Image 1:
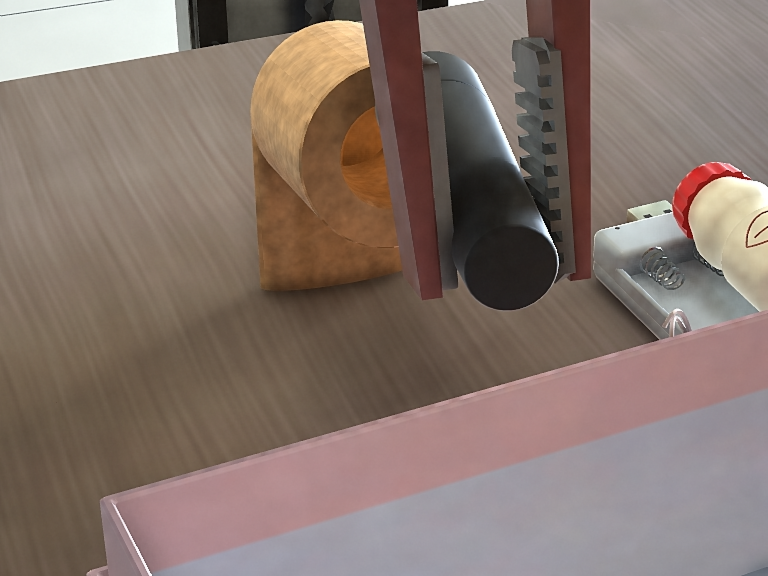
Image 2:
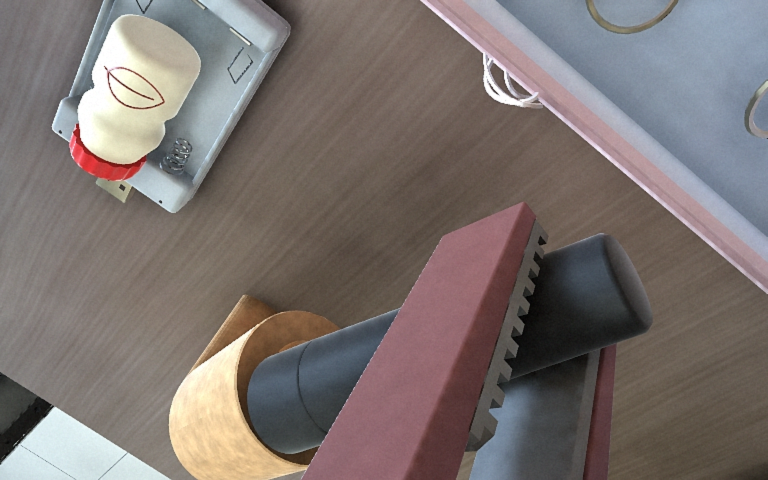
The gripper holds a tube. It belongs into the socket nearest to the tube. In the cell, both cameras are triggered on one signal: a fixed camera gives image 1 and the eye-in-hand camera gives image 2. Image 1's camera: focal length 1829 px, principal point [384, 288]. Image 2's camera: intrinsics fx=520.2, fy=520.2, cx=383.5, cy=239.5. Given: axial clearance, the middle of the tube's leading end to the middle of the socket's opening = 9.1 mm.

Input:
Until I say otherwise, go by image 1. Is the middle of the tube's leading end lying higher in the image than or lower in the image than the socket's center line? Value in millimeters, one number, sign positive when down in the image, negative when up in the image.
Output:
-13.6
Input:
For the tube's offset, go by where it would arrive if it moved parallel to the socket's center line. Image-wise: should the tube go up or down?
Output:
Down
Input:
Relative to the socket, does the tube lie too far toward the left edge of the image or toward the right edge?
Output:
It lies too far toward the right edge.
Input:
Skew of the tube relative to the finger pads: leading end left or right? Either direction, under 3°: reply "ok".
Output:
ok
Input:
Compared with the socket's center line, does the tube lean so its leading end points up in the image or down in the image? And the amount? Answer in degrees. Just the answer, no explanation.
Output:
7° up
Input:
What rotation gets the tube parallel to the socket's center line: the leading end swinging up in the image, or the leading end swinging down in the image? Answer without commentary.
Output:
Down
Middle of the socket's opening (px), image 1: [393, 155]
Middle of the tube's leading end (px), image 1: [429, 102]
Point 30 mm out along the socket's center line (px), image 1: [436, 190]
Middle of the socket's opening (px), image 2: [308, 383]
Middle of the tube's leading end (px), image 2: [285, 402]
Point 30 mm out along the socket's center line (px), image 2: [373, 352]
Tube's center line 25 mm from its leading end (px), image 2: [359, 376]
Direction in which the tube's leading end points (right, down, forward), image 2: [-0.75, 0.40, 0.53]
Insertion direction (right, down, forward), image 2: [-0.61, 0.43, 0.66]
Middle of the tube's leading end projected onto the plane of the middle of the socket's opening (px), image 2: [267, 410]
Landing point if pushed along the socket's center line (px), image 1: [416, 93]
